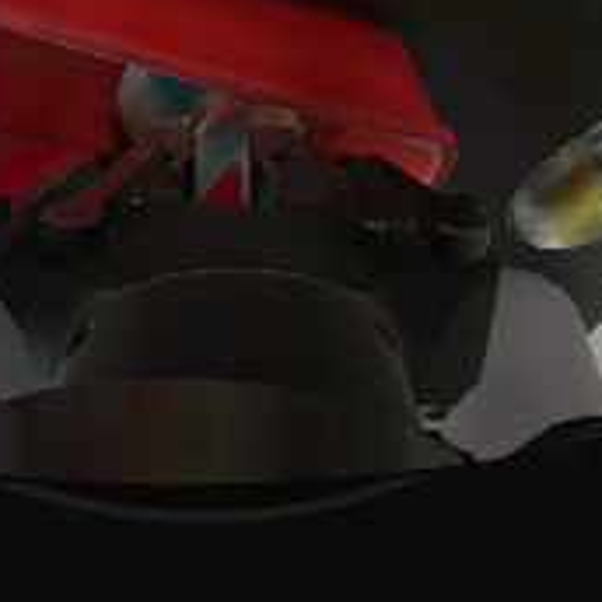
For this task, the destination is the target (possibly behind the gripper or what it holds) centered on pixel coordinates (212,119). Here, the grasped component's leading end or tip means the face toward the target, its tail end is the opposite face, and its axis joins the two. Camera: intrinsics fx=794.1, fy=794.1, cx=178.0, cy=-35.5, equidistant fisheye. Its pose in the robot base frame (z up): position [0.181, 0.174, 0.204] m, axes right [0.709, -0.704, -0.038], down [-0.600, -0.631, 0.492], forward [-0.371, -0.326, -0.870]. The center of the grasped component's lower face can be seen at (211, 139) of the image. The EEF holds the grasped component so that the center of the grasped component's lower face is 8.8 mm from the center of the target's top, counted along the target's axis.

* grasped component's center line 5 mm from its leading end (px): (211, 150)
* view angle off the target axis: 40.7 degrees
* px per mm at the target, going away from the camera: 2.4
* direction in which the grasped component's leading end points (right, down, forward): [0.05, -0.51, 0.86]
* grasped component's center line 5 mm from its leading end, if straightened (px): (211, 150)
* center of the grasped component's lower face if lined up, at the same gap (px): (212, 138)

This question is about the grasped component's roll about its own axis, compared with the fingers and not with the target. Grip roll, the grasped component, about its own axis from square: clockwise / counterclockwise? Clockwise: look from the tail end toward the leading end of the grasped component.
clockwise

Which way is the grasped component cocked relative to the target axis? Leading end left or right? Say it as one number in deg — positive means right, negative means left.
0.7

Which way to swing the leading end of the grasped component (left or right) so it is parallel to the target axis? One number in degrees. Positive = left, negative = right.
0.7

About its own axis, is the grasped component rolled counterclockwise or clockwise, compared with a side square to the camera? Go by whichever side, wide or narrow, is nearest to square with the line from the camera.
clockwise

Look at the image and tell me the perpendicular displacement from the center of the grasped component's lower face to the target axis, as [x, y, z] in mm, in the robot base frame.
[0.3, 0.1, 0.0]

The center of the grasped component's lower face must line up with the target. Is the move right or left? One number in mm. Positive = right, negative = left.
0.1

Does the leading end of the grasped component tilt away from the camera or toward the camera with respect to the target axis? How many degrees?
toward, 1.2 degrees

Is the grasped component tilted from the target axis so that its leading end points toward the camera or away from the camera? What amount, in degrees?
toward, 1.2 degrees

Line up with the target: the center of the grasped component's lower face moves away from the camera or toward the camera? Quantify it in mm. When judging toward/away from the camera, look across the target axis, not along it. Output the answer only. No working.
toward, 0.2 mm

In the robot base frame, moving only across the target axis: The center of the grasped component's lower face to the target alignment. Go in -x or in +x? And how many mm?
+x, 0.3 mm

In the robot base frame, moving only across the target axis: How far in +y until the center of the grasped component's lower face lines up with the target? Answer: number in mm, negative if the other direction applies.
0.1

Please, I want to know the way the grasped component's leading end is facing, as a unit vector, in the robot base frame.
[0.02, 0.01, -1.00]
